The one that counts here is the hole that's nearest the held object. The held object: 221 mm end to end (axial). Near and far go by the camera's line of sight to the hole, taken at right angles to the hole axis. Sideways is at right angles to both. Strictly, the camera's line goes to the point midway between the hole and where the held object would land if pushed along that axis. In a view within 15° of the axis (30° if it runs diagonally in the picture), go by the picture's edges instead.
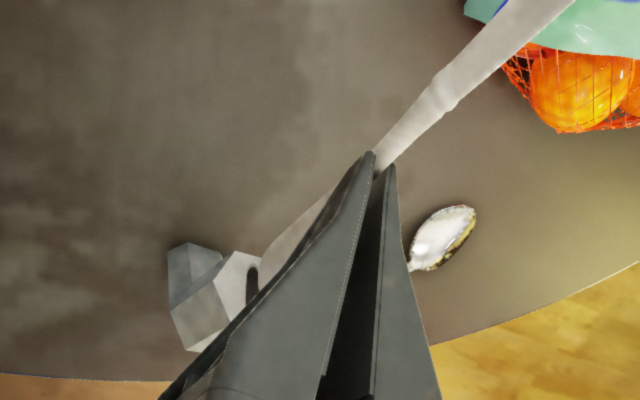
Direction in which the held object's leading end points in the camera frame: [-0.49, 0.54, 0.69]
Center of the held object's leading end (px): (260, 281)

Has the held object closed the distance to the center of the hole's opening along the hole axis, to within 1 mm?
No
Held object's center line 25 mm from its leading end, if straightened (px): (295, 259)

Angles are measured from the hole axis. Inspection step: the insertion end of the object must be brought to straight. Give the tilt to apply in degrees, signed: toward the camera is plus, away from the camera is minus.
2°

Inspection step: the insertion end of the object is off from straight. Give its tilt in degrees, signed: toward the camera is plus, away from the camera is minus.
-2°

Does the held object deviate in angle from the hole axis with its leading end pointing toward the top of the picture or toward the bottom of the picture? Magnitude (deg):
8 degrees down

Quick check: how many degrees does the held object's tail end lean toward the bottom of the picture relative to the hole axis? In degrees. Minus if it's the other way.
-8
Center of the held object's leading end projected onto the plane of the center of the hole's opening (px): (243, 292)
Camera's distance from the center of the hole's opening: 23.9 cm

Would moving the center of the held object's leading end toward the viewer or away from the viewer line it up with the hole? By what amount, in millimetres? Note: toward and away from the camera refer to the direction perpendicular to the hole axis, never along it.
5 mm away

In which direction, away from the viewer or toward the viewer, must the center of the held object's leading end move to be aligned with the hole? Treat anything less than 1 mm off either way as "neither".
Away
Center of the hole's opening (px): (252, 290)
